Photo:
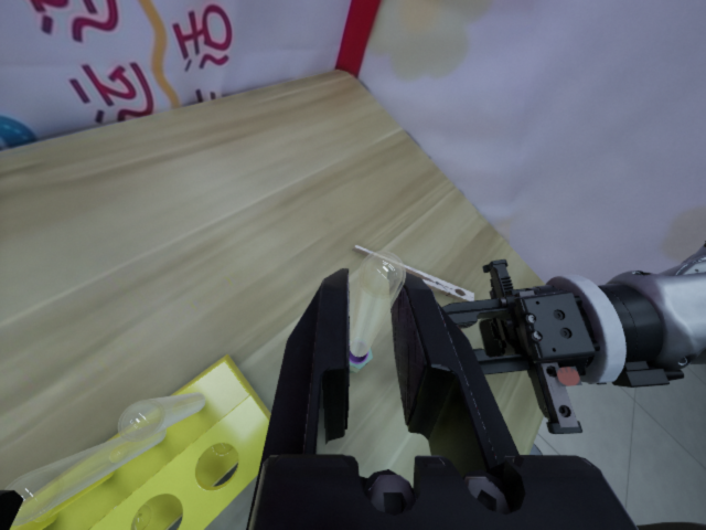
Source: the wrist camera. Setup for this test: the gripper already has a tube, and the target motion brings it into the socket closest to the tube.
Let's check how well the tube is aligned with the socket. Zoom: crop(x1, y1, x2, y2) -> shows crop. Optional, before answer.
crop(310, 290, 430, 410)
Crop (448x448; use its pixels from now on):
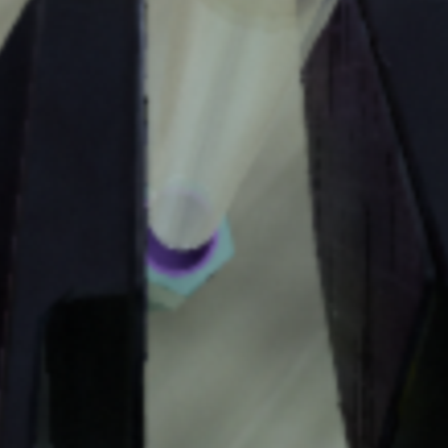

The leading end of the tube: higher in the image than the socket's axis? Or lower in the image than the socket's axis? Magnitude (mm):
higher, 1.8 mm
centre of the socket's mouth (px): (176,231)
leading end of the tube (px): (183,211)
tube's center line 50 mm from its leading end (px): (197,165)
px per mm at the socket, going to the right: 4.5
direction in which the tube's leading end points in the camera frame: [-0.03, 0.42, 0.91]

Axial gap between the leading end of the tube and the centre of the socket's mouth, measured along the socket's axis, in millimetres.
Unclear when looking along the axis: about 3 to 27 mm. A side view would help.
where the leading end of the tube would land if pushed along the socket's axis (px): (178,222)
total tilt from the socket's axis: 1 degree
